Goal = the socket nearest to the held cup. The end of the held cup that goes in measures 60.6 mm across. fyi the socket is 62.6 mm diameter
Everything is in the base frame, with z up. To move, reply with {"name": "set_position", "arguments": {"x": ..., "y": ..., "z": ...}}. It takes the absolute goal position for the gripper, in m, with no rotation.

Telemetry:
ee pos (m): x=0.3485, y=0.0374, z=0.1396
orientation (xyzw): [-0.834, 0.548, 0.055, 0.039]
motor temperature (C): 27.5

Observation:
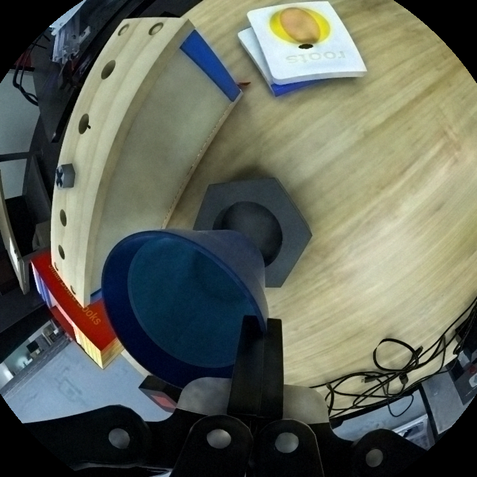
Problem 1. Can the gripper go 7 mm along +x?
{"name": "set_position", "arguments": {"x": 0.3555, "y": 0.0374, "z": 0.1396}}
